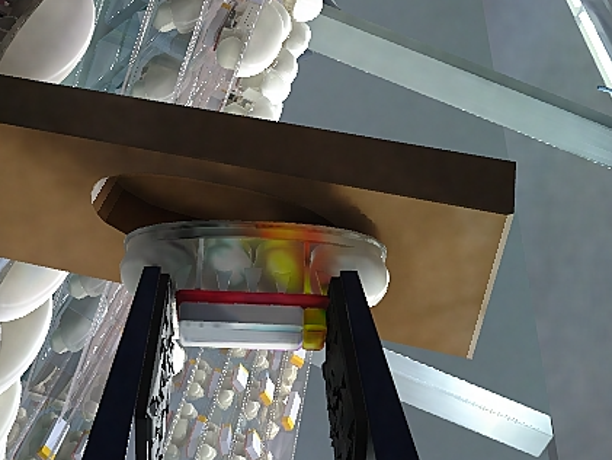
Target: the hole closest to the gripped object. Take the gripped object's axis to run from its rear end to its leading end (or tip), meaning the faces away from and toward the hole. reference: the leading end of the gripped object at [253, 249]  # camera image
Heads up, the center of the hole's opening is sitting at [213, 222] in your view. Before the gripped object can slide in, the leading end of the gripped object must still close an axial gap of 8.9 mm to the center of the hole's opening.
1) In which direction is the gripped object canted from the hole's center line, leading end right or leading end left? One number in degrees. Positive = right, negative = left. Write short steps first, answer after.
Leading end at [253, 249]
20 mm back along its center line: [251, 325]
If it were straight, that would be at [231, 309]
The difference has a component of 24.5 px right
At about 4.7 px/mm, that's 24.5 / 4.7 = 5.2 mm
Its rear end leans asin(5.2 / 20) = 15° that way, so its leading end points left
Answer: -15
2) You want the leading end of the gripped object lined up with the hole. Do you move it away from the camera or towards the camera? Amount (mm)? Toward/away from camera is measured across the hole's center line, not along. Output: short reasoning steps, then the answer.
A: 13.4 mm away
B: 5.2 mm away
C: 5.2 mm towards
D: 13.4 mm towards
Leading end at [253, 249], hole at [213, 222]
Gap along the axis ≈ 8.9 mm
Pushed straight in, it lands at [262, 224]
Its miss has a component of 16.4 px towards the camera
Scale that way ≈ 3.13 px/mm
Offset = 16.4 / 3.13 = 5.2 mm
Answer: B
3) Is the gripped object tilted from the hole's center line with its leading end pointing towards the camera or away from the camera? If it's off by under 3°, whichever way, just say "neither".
towards
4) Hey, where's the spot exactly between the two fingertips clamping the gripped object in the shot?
[248, 324]
